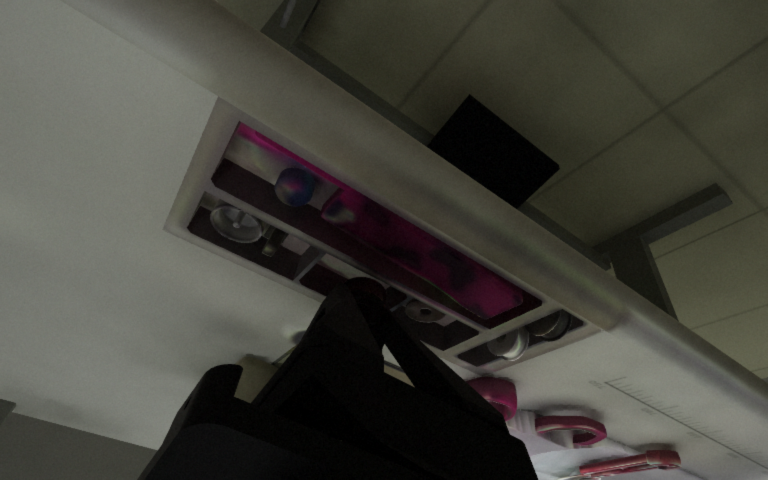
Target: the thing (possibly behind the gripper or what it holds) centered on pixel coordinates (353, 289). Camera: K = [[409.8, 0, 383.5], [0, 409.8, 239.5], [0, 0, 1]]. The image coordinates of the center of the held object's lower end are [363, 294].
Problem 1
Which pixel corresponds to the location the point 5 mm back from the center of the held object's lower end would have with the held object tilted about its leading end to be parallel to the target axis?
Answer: [361, 303]
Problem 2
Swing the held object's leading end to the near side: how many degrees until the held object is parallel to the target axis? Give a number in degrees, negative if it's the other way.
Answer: 11
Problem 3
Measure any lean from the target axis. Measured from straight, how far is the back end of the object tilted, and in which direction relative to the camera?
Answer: 11°, toward the camera
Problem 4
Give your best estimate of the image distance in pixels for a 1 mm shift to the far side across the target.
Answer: 1.2
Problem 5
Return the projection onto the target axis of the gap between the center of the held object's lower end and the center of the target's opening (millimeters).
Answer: 5.3
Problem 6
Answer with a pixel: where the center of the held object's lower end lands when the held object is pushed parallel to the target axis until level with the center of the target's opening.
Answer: [365, 284]
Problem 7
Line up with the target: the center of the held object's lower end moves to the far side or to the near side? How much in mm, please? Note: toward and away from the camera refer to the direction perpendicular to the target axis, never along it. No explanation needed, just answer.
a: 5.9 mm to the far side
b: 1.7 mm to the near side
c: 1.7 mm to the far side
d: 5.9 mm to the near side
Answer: a
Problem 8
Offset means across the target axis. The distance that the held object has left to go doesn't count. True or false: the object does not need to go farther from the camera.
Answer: False
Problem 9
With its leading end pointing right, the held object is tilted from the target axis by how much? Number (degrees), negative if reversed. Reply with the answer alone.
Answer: 0
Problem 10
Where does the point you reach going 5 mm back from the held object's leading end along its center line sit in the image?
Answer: [361, 302]
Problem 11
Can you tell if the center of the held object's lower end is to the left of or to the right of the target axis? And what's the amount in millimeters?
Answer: 5.0 mm right
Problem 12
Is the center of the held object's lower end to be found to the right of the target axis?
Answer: Yes
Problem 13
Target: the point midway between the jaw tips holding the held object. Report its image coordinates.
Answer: [355, 305]
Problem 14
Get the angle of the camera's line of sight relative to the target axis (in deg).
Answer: 57
